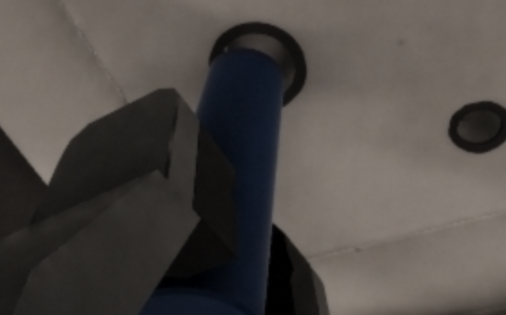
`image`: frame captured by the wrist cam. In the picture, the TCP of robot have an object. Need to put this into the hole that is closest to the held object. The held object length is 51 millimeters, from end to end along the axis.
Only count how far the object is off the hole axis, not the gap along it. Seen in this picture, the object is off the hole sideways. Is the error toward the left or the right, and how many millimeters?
Toward the left, 1 mm
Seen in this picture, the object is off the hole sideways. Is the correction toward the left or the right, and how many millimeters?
Toward the right, 1 mm
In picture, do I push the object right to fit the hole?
Yes
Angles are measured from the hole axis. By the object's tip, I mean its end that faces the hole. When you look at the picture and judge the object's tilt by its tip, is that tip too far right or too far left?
The tip is too far left.
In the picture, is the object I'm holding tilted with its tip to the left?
Yes
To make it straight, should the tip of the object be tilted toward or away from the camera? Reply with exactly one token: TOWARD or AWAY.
AWAY
